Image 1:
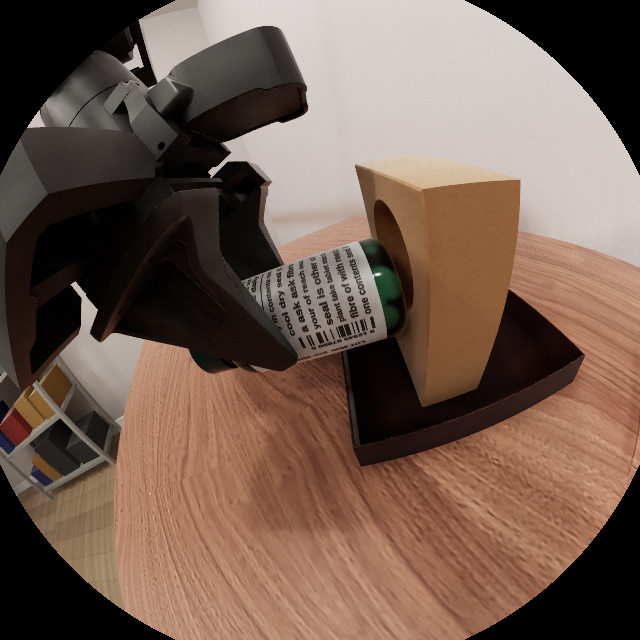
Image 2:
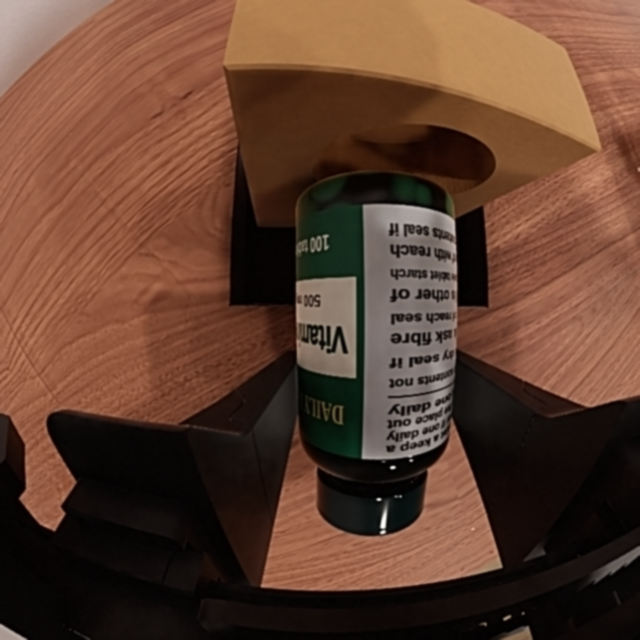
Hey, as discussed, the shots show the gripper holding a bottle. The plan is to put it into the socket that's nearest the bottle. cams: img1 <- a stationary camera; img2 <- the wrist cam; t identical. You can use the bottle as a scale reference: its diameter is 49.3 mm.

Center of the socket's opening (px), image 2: [404, 171]
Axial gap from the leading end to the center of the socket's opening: 0.1 cm
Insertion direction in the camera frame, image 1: [0.96, -0.26, -0.13]
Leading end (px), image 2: [374, 194]
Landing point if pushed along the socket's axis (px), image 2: [374, 191]
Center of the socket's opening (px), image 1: [391, 255]
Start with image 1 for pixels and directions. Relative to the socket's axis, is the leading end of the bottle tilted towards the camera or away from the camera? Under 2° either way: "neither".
neither
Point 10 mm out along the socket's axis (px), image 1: [370, 260]
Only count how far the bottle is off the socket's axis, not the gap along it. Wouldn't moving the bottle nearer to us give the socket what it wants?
Yes
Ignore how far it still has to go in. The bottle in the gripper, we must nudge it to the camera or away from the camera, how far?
To the camera, 12 mm.
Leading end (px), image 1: [392, 283]
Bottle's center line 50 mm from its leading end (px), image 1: [295, 313]
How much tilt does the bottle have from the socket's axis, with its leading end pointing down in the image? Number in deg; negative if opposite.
-2
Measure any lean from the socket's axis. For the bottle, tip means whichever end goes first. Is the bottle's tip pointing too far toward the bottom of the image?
No
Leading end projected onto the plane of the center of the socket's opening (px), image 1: [393, 283]
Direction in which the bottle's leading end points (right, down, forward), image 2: [-0.01, -1.00, -0.06]
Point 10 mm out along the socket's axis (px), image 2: [406, 205]
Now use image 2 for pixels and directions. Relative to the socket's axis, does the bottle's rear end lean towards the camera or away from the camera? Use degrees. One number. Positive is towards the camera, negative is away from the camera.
-2
